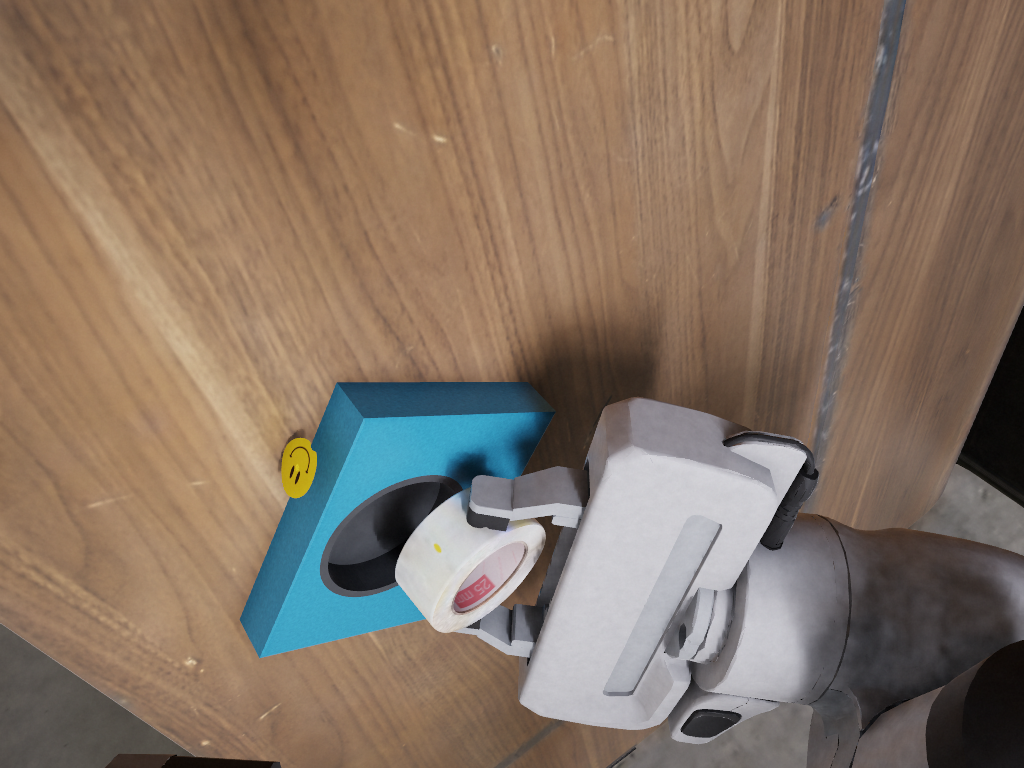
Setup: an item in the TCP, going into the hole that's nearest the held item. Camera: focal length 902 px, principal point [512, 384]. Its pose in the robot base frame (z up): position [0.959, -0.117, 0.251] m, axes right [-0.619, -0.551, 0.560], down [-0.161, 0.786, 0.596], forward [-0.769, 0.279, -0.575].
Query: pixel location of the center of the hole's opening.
[395, 538]
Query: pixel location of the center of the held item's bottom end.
[451, 536]
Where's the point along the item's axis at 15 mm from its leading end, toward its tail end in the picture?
[471, 558]
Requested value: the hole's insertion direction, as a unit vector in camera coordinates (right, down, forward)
[-0.56, -0.60, 0.58]
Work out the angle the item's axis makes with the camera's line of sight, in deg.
66
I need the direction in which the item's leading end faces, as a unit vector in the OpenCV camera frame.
[-0.64, -0.60, 0.48]
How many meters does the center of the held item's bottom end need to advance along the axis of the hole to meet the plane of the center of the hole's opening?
0.0112 m
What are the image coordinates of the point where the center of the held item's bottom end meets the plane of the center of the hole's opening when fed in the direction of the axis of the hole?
[439, 519]
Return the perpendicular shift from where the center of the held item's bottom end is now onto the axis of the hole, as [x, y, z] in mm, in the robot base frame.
[19.9, 12.8, 0.0]
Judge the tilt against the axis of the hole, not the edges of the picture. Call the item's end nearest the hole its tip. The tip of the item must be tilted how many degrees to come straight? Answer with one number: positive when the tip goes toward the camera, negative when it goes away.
-6°
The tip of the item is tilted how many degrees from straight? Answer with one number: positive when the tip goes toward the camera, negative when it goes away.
+6°
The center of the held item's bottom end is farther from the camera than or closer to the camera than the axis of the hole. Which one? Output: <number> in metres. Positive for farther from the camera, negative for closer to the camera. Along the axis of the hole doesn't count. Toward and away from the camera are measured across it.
0.0100
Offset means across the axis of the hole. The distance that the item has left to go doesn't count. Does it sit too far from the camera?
Yes.
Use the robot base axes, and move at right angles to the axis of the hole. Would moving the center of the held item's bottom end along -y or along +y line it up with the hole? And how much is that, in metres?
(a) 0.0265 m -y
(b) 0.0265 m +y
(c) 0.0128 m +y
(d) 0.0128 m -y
c
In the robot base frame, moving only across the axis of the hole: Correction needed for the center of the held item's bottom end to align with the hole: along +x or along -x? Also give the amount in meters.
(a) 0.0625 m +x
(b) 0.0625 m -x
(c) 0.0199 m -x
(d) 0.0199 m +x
d
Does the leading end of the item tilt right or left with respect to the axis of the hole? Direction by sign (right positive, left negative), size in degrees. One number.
-4
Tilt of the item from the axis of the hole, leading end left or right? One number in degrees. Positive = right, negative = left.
-4
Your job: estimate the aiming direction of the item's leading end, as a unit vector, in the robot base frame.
[0.12, 0.01, -0.99]
